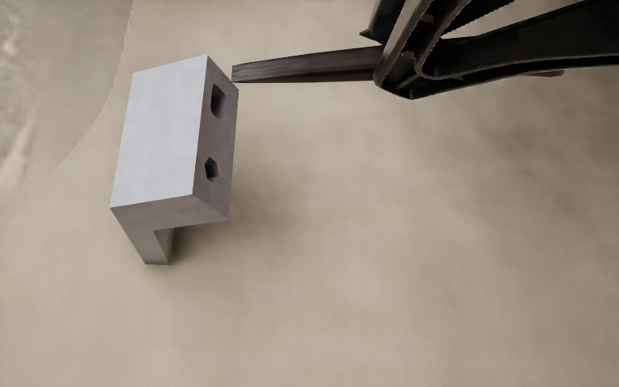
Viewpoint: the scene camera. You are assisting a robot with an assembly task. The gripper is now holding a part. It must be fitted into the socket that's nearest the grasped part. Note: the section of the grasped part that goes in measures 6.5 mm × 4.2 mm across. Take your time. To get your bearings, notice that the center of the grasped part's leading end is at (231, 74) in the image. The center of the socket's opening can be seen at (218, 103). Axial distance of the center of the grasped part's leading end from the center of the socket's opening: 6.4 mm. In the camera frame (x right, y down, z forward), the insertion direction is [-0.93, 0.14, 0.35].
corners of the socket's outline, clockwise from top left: (213, 81), (226, 95), (223, 124), (209, 111)
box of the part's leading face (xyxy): [230, 64, 232, 83]
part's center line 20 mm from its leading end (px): (301, 68)
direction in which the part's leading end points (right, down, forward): [-0.99, 0.04, 0.14]
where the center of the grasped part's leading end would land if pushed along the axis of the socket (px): (212, 78)
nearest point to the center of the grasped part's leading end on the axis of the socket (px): (237, 98)

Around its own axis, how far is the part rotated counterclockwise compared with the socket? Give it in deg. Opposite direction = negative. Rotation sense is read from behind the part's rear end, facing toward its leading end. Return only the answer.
6

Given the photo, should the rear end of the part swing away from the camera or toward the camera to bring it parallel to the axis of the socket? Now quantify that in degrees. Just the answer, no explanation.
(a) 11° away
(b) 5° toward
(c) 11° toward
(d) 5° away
c

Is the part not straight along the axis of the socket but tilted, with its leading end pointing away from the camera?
no

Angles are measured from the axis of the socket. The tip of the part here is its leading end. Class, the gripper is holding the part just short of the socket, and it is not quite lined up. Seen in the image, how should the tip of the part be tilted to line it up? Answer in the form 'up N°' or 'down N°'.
down 9°

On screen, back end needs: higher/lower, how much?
Higher, 9°

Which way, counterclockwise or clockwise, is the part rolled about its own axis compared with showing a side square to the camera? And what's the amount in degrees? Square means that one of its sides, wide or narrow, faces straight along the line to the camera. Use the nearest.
31° clockwise
